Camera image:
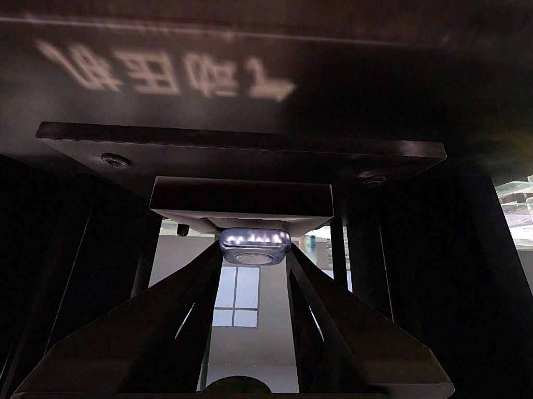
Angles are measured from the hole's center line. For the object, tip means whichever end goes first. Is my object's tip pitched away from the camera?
Yes.

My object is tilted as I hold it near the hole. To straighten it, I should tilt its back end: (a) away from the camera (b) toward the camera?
a

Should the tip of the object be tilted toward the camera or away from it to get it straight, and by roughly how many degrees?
Toward the camera, 14°

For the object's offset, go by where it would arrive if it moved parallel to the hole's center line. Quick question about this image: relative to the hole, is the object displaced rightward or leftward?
It's displaced rightward.
